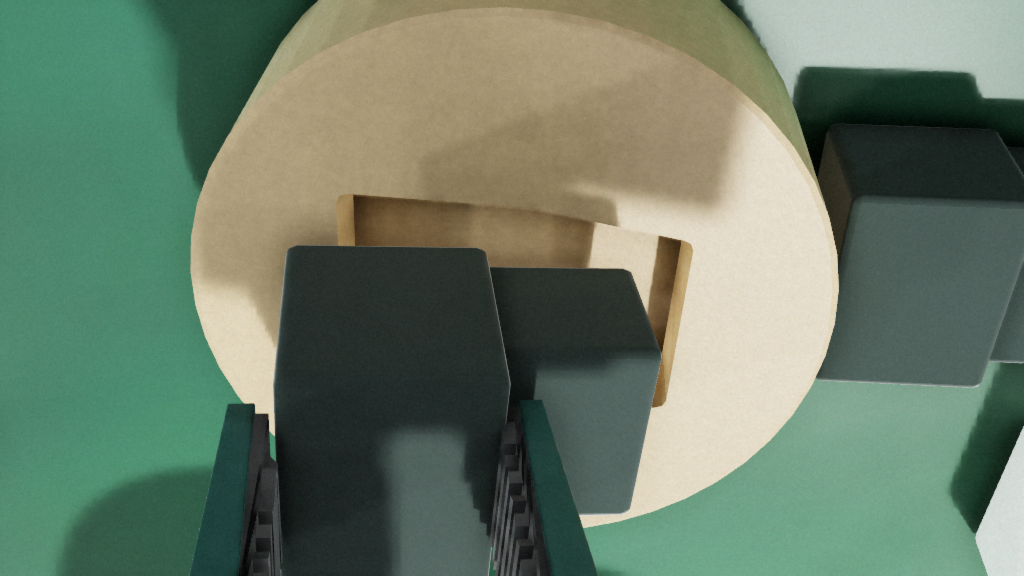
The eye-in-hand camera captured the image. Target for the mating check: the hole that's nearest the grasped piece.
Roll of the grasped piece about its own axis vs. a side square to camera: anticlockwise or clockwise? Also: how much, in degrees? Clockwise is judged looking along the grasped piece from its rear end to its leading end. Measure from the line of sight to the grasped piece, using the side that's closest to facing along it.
Clockwise, 9°
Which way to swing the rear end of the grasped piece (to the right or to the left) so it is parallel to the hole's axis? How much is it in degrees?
Left, 10°
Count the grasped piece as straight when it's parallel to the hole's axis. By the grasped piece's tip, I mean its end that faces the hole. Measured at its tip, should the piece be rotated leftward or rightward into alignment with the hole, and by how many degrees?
Rightward, 10°
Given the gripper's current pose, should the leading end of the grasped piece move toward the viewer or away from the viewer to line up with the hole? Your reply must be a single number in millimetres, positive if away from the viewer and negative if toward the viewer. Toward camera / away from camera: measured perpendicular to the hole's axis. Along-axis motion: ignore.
-2.0
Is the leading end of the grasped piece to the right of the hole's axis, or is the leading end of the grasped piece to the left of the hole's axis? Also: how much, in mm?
Left, 9.1 mm
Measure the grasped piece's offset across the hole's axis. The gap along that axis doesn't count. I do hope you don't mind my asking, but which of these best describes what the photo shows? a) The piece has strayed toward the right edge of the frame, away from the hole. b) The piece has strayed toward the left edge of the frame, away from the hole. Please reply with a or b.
b
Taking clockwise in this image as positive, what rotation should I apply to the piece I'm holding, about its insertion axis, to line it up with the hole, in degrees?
-2°
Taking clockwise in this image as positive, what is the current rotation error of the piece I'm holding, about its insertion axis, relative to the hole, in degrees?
+2°
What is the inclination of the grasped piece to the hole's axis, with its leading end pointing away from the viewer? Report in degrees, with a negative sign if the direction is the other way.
3
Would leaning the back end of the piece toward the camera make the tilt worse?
Yes
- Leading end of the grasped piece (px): (457, 348)
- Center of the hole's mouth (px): (509, 316)
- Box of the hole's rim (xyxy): [336, 195, 691, 411]
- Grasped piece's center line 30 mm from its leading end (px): (470, 458)
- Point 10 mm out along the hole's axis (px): (505, 348)
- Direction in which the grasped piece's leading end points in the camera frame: [-0.12, -0.56, 0.82]
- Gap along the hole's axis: 9.4 mm
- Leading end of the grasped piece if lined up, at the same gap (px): (506, 346)
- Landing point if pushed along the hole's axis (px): (462, 317)
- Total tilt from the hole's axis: 10°
